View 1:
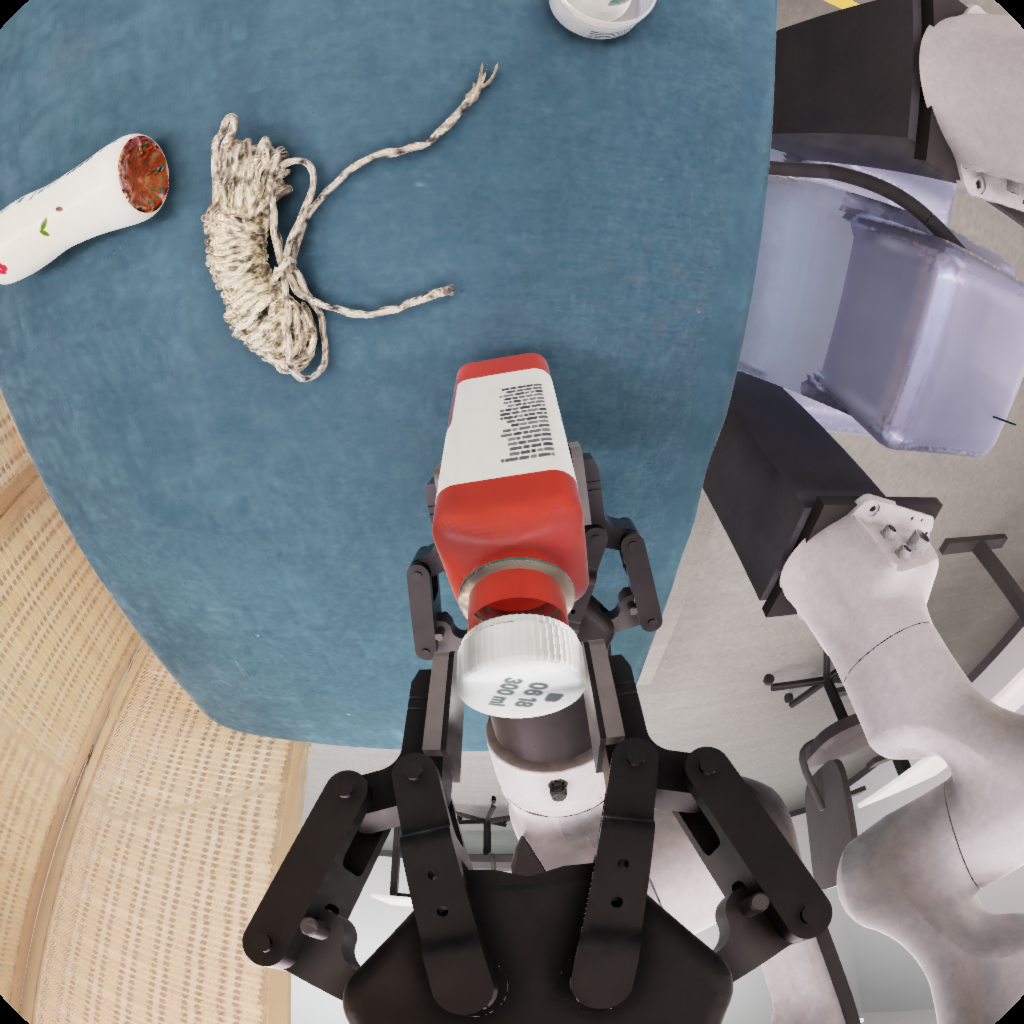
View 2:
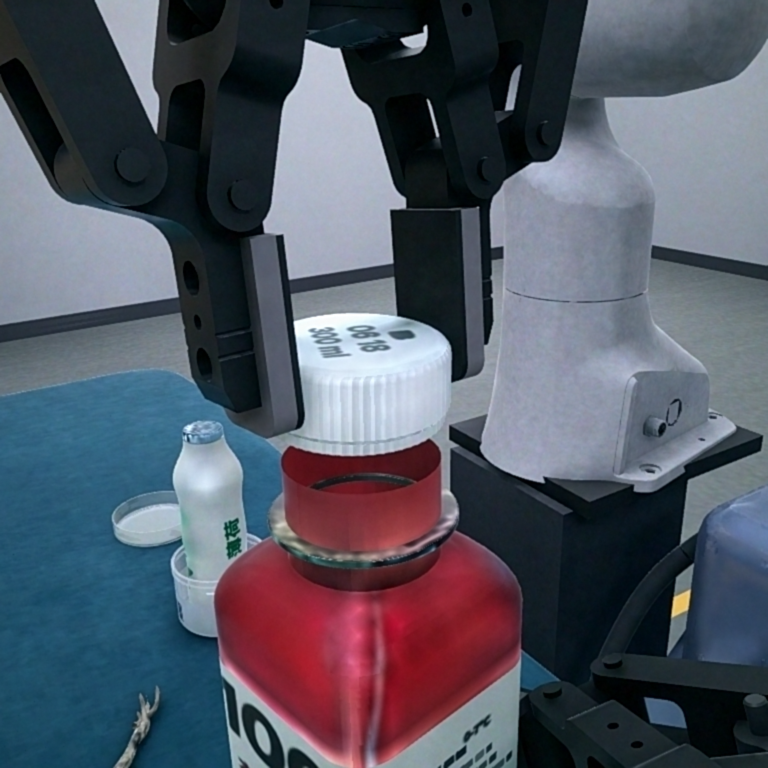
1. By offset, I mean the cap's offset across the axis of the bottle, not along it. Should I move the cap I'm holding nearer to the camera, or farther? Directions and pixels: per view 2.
I should move it nearer.
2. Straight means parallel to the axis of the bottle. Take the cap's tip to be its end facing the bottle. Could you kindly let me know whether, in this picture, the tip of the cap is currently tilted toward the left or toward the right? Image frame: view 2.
The tip is tilted toward the left.
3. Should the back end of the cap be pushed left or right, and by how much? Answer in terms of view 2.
Left, 1.6°
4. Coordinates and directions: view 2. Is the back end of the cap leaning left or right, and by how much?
Right, 1.6°
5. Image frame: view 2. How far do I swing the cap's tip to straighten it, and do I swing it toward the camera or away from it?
1.8°, toward the camera
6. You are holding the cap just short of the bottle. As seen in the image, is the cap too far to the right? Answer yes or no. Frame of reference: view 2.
No
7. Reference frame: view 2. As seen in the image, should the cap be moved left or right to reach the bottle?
Right
